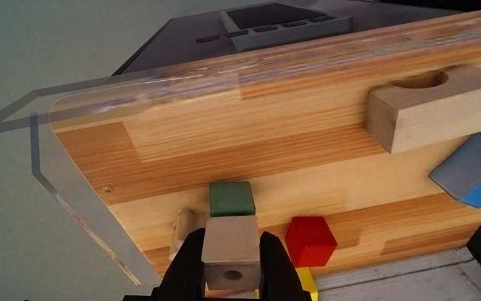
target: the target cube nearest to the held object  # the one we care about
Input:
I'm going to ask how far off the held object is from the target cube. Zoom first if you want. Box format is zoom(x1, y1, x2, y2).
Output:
zoom(170, 171, 300, 301)
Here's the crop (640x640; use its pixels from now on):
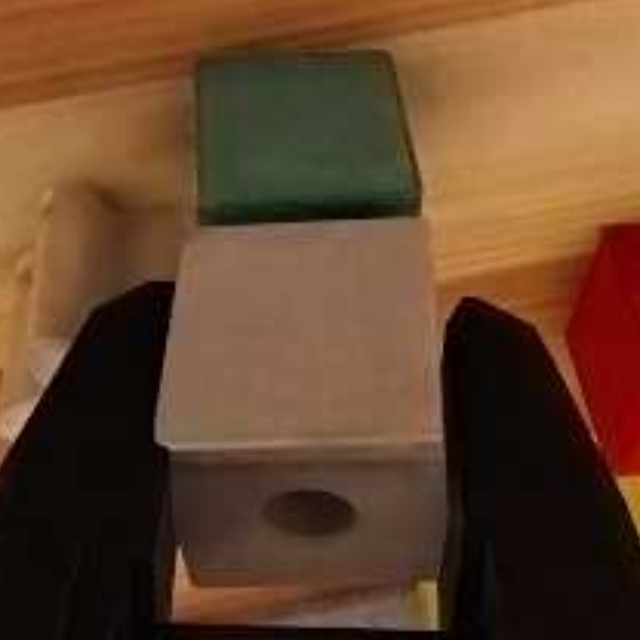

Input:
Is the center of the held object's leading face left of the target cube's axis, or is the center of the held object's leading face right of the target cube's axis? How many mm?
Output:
right, 0.8 mm

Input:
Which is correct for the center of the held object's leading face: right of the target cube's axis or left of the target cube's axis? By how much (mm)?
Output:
right, 0.8 mm

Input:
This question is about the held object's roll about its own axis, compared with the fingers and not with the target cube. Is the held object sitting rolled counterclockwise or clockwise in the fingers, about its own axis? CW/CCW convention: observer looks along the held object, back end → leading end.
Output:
counterclockwise

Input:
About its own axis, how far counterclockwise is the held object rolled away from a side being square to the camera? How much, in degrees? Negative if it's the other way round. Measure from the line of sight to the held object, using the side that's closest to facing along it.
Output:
7

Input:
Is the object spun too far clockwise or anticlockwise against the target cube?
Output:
anticlockwise

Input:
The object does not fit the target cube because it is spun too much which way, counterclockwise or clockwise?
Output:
counterclockwise

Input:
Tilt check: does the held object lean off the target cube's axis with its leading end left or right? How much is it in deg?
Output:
right, 8°

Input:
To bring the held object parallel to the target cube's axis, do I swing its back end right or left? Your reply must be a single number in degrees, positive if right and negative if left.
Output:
8

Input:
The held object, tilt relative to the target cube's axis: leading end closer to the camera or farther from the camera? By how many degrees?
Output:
farther, 1°
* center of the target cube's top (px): (308, 277)
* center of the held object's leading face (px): (316, 294)
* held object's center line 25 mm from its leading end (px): (310, 486)
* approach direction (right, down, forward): [-0.12, -0.56, 0.82]
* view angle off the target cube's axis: 53°
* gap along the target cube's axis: 5.1 mm
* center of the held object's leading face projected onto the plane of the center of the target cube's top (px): (312, 261)
